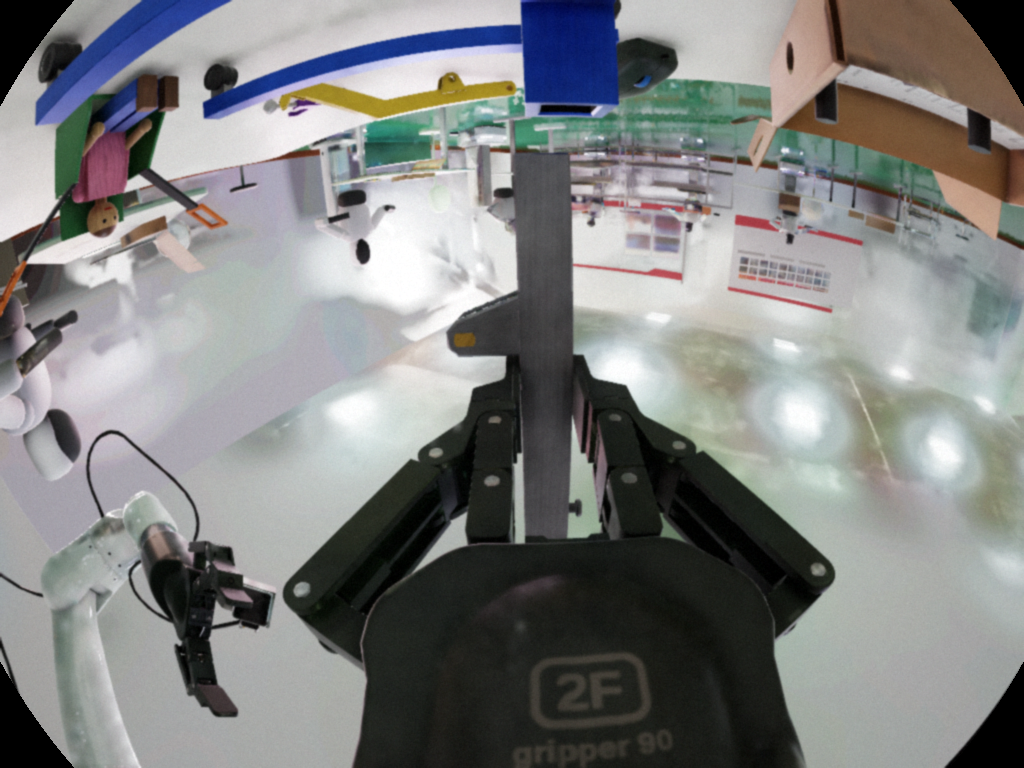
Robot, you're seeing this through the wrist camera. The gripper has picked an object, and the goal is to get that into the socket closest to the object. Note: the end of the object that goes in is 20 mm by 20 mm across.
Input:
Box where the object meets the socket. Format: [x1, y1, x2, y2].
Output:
[400, 10, 710, 320]
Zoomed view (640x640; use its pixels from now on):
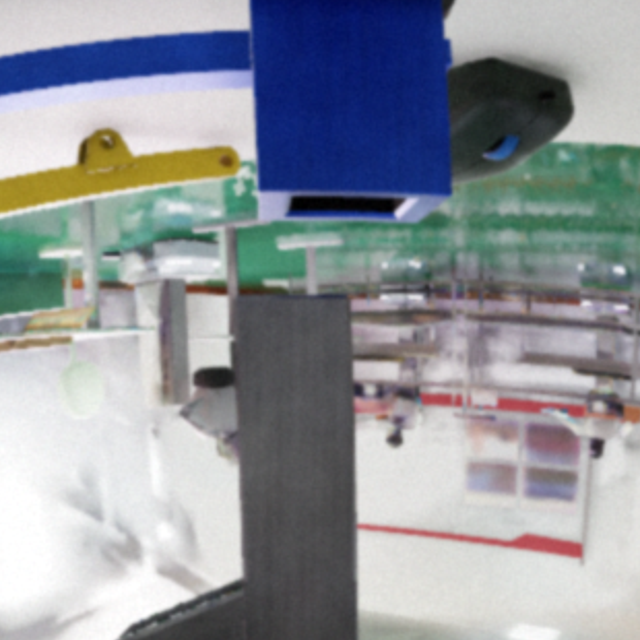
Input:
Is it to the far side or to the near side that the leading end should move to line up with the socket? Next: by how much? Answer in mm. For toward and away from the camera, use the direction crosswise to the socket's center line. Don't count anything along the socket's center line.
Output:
Can't tell exactly from this view: probably between 4.0 mm to the near side and 6.0 mm to the far side. A closer look or another angle would help.
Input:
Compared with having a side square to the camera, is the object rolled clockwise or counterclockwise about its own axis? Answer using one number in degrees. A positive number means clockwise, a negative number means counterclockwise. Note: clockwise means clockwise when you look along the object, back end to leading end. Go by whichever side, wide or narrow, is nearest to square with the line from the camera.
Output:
3
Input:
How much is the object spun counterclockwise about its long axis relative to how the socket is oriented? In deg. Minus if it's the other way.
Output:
-1
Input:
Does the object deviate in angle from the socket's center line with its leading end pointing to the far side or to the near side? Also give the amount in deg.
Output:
9° to the far side
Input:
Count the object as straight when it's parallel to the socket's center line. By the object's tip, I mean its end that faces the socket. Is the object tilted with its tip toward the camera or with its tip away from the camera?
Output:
It's tilted 9° with its tip away from the camera.
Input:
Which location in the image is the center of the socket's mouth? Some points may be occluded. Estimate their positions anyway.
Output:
(346, 207)
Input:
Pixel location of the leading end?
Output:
(289, 305)
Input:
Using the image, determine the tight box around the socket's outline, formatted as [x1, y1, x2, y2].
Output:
[286, 196, 415, 218]
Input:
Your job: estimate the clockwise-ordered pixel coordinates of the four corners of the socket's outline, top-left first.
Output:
(290, 196), (415, 199), (395, 218), (286, 216)
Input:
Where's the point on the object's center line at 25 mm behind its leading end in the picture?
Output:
(294, 438)
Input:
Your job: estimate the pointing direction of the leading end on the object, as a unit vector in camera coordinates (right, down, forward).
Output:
[-0.04, -0.94, -0.34]
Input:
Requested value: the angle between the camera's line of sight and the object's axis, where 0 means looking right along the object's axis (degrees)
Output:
78
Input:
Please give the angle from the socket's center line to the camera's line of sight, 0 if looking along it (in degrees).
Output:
80
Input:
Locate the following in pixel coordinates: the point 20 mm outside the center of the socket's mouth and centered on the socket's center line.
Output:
(349, 309)
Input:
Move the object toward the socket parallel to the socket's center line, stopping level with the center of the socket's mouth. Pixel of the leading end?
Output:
(285, 204)
